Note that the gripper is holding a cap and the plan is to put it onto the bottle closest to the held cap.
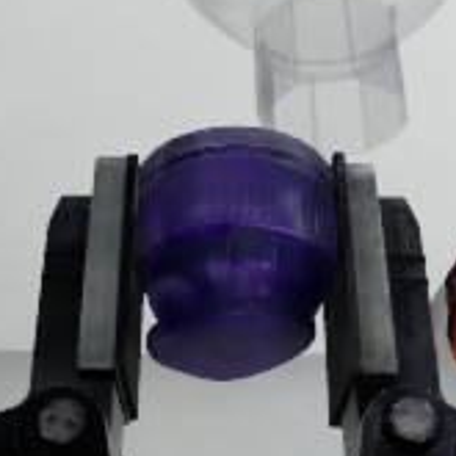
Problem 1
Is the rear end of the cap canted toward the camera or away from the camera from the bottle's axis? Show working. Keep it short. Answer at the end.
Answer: If it were straight, the cap would be seen about 61° from end-on
It's seen about 55° from end-on
Its rear end leans 61 - 55 = 6° toward the camera, so its leading end points away from the camera
Final answer: toward
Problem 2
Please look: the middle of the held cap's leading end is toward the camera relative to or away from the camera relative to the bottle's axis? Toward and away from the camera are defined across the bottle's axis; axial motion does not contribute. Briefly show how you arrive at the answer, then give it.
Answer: Leading end at [234, 187], bottle at [334, 119]
Gap along the axis ≈ 14.0 mm
Pushed straight on, it lands at [233, 114]
Its miss has a component of 10.0 px toward the camera
Scale that way ≈ 3.25 px/mm
Offset = 10.0 / 3.25 = 3.1 mm
Final answer: toward
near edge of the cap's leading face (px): [226, 124]
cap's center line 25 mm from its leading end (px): [235, 329]
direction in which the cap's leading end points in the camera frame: [0.01, -0.85, 0.53]
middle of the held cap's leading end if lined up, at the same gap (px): [339, 192]
